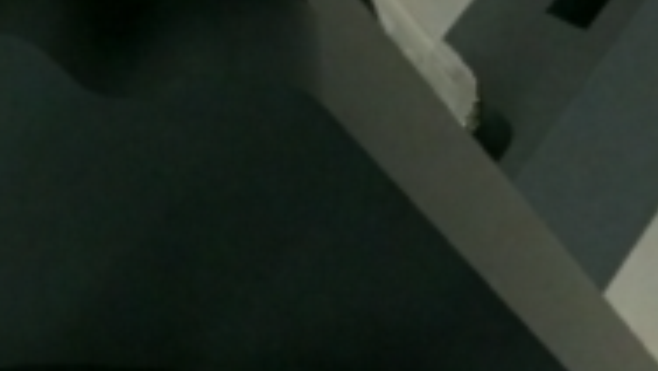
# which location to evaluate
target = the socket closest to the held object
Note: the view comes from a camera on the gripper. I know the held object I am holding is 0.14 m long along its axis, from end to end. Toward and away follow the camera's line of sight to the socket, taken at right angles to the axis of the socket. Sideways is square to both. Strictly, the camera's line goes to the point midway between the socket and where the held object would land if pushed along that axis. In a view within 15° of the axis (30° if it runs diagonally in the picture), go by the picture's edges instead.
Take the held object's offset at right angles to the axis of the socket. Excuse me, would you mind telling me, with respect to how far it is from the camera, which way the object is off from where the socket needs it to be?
Too far from the camera

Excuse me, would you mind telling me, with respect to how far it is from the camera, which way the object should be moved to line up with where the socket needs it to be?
Nearer the camera
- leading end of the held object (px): (457, 116)
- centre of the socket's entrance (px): (474, 141)
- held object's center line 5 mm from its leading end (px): (444, 102)
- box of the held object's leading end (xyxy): [427, 87, 487, 147]
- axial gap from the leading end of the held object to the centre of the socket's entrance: 6.1 mm
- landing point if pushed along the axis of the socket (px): (471, 134)
